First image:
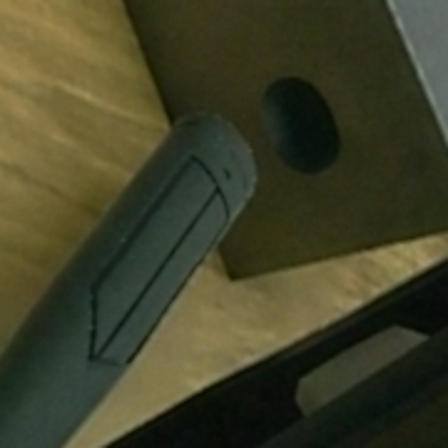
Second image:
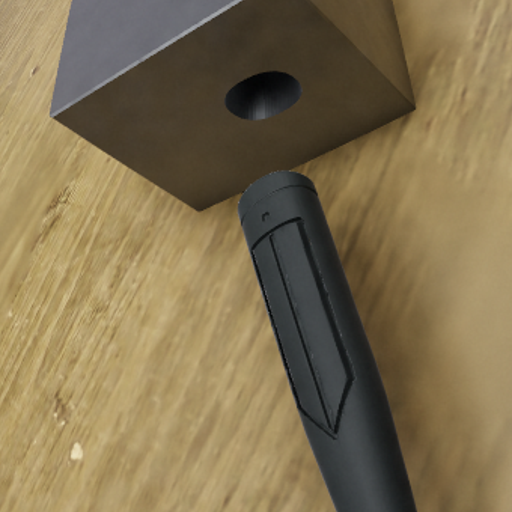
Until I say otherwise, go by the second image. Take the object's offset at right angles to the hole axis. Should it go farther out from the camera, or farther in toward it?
Farther in toward the camera, 6.6 mm.
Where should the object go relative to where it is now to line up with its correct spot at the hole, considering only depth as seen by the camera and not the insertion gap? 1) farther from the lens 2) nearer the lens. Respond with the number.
2
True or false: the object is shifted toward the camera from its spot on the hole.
False
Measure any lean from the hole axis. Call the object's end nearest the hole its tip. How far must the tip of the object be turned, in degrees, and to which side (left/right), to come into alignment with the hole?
11.1 degrees, right
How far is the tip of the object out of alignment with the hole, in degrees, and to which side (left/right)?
11.1 degrees, left
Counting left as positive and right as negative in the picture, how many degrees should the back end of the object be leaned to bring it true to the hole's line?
11.1°
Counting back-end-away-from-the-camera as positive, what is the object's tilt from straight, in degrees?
-5.8 degrees
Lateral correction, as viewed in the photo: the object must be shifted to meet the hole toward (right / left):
Left
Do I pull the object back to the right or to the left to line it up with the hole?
left
